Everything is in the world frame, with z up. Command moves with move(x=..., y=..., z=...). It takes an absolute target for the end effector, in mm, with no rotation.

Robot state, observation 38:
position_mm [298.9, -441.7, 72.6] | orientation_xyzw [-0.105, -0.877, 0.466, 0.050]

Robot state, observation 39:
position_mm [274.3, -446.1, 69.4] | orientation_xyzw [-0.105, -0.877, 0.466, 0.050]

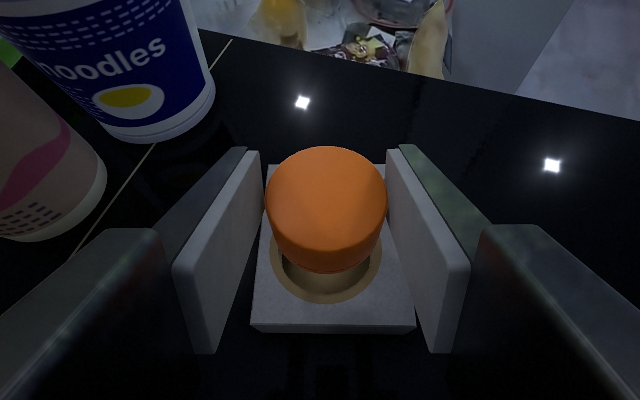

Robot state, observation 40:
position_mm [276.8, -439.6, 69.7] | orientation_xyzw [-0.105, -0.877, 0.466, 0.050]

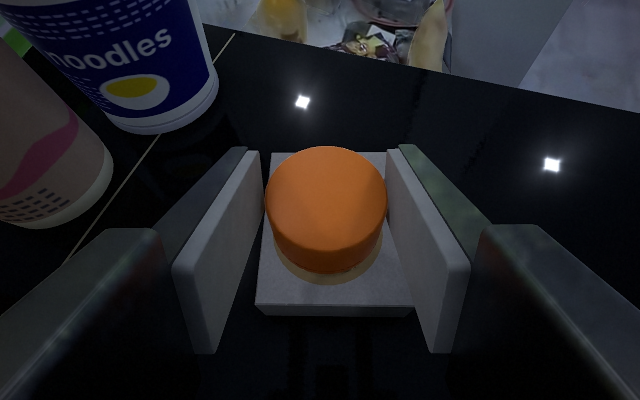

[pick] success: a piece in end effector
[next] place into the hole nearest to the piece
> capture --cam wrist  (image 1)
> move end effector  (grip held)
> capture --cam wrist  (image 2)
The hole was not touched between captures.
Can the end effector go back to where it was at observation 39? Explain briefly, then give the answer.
Now at [276.8, -439.6, 69.7]
Move by [-2.5, -6.5, -0.3]
x: 276.8 - 2.5 = 274.3
y: -439.6 - 6.5 = -446.1
z: 69.7 - 0.3 = 69.4
Answer: move(x=274.3, y=-446.1, z=69.4)
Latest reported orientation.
[-0.105, -0.877, 0.466, 0.050]
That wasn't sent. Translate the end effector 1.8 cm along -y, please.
move(x=276.8, y=-457.6, z=69.7)
